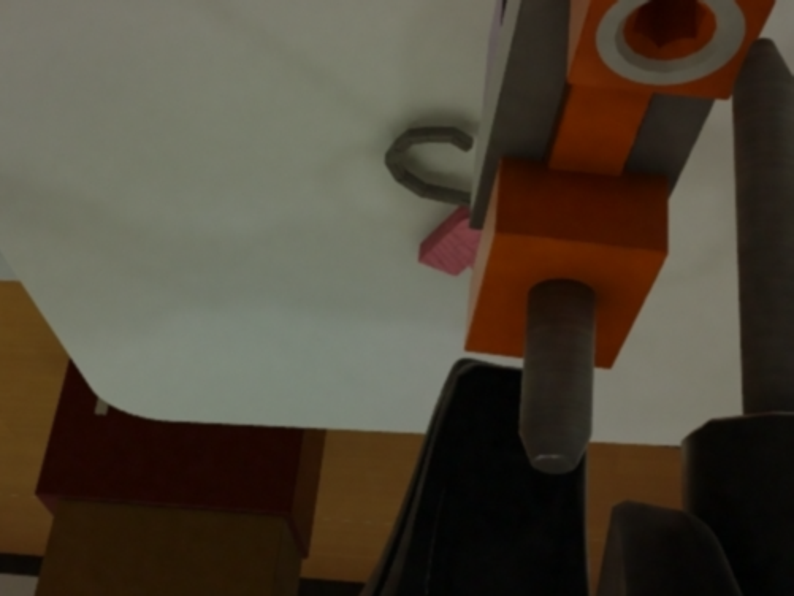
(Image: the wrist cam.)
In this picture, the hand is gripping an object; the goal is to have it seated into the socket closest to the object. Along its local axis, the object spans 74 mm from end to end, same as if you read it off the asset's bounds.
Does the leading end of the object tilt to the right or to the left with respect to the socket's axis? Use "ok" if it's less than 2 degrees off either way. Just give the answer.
ok
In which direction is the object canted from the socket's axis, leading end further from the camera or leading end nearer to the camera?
nearer
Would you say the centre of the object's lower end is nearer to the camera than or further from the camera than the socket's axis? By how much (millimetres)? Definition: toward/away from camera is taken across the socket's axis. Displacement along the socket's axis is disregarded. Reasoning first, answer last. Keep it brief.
Leading end at (761, 41), socket at (669, 35)
Gap along the axis ≈ 2.9 mm
Pushed straight in, it lands at (760, 19)
Its miss has a component of 5.5 px nearer to the camera
Scale that way ≈ 6.93 px/mm
Offset = 5.5 / 6.93 = 0.8 mm
Answer: 0.8 mm nearer
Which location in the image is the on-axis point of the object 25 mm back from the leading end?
(771, 276)
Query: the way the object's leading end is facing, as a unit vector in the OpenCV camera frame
[0.05, -0.97, 0.23]
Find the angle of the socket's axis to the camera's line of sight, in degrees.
46
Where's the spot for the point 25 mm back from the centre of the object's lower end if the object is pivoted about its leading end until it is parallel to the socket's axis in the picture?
(771, 245)
